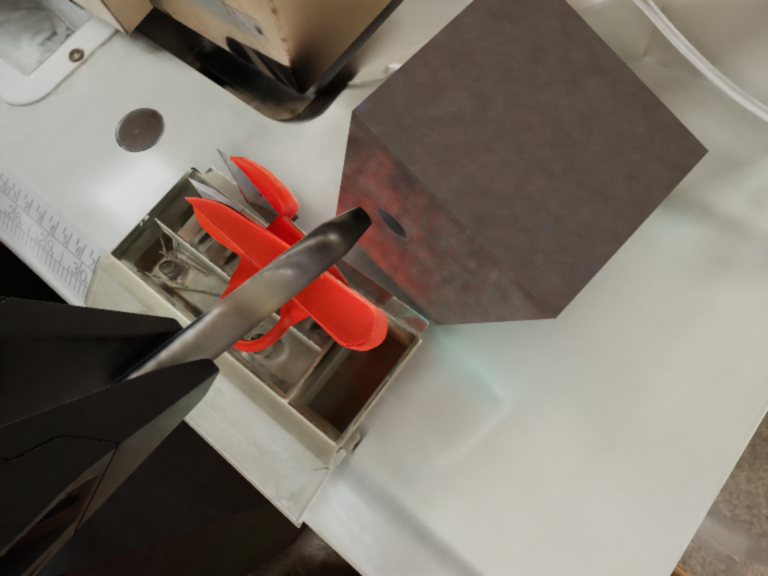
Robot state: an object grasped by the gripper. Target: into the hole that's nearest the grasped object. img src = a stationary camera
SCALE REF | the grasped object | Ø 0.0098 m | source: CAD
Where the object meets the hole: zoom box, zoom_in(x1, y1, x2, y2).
zoom_in(210, 90, 450, 330)
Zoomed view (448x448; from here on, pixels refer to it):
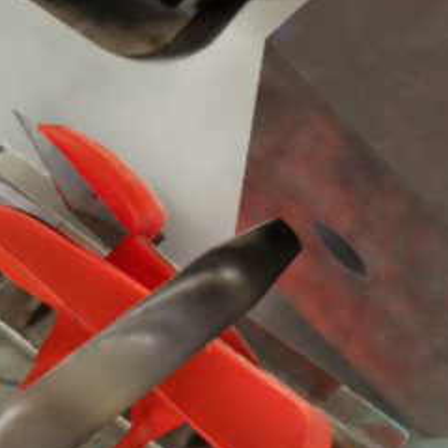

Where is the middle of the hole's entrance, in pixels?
(340, 250)

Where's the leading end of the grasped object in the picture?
(287, 234)

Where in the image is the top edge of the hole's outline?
(314, 222)

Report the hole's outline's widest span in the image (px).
75

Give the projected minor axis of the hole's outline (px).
19

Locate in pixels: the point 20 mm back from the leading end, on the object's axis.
(175, 322)

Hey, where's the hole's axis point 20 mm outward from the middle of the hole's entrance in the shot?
(244, 344)

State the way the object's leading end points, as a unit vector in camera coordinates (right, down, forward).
[0.73, -0.62, 0.29]

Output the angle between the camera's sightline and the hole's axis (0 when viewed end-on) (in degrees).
75

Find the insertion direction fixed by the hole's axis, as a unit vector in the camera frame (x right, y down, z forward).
[0.70, -0.70, 0.15]

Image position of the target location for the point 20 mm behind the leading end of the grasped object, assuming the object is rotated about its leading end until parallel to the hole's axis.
(183, 334)

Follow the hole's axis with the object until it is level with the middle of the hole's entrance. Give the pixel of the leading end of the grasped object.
(317, 206)

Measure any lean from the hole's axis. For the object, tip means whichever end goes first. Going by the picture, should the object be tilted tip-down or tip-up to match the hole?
tip-up

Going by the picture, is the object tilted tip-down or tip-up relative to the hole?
tip-down

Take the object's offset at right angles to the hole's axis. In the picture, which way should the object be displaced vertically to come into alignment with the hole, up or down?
Down

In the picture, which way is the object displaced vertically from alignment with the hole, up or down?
Up

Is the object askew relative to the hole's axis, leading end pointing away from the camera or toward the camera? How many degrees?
8° away

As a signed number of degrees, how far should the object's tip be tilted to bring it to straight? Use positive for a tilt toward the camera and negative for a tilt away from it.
+8°

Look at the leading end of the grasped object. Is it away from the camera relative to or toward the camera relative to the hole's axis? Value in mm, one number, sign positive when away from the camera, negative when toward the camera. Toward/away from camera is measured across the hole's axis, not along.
-7.2

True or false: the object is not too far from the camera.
True

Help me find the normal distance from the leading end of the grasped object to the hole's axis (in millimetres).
9.9
